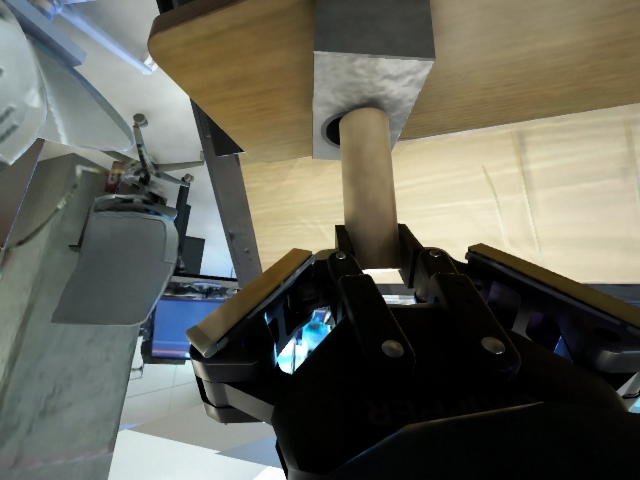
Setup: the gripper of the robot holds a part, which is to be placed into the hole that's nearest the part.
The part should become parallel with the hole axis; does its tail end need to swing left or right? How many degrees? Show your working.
Leading end at (363, 122)
50 mm back along its center line: (369, 201)
If it were straight, that would be at (363, 197)
The difference has a component of 5.5 px right
At about 1.8 px/mm, that's 5.5 / 1.8 = 3.1 mm
Its tail end leans asin(3.1 / 50) = 4° that way, so its leading end points left
Answer: left, 4°
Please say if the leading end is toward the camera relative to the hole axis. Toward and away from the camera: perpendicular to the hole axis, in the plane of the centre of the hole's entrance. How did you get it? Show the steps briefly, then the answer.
Leading end at (363, 122), hole at (349, 132)
Gap along the axis ≈ 3.1 mm
Pushed straight in, it lands at (363, 118)
Its miss has a component of 13.3 px toward the camera
Scale that way ≈ 1.08 px/mm
Offset = 13.3 / 1.08 = 12.3 mm
Answer: yes
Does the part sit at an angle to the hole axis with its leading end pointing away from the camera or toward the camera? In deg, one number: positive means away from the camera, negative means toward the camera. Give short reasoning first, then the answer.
If it were straight, the part would be seen about 51° from end-on
It's seen about 58° from end-on
Its tail end leans 58 - 51 = 7° away from the camera, so its leading end points toward the camera
Answer: -7
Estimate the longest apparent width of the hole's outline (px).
47 px
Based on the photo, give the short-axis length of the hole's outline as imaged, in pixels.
31 px
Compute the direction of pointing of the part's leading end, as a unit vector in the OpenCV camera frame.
[-0.04, -0.98, 0.18]
